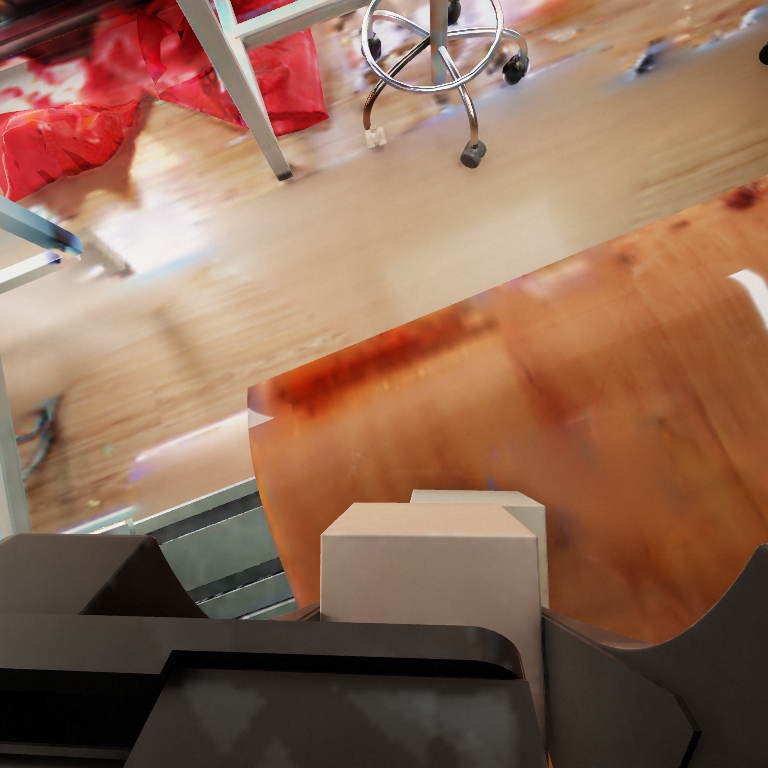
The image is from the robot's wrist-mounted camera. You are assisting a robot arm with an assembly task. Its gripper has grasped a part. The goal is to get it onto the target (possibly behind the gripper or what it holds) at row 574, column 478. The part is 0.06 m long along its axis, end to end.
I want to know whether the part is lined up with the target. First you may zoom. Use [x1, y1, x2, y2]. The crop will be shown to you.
[240, 380, 610, 750]
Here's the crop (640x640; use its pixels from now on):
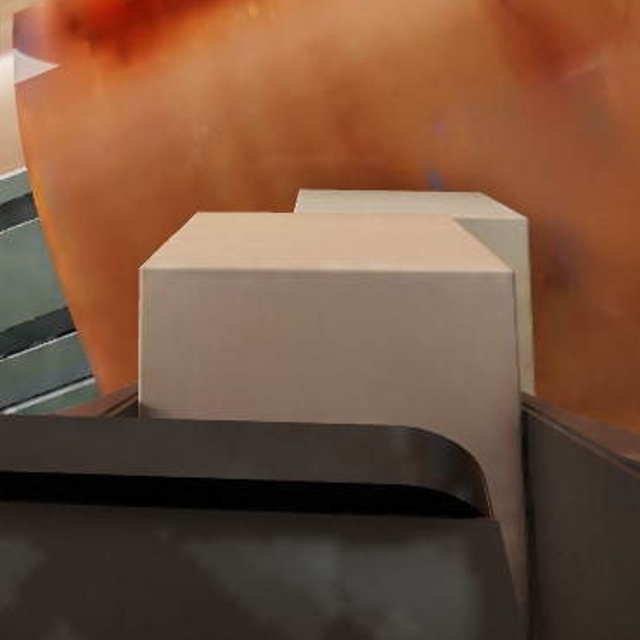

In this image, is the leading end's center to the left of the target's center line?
Yes

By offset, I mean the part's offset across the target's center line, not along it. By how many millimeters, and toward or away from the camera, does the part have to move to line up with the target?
7.1 mm away from the camera.

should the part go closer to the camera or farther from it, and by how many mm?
farther from the camera, 7.1 mm

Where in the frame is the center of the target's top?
(411, 336)

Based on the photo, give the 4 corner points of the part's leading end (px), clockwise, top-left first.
(196, 211), (447, 213), (457, 484), (195, 475)

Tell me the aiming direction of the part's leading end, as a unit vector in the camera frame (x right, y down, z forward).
[0.08, 0.12, 0.99]

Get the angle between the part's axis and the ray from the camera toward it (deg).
16.8

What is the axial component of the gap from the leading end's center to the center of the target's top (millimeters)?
17.2

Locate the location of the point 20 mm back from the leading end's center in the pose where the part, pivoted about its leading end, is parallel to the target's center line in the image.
(323, 373)

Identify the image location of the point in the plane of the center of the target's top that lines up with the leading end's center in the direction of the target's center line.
(322, 322)
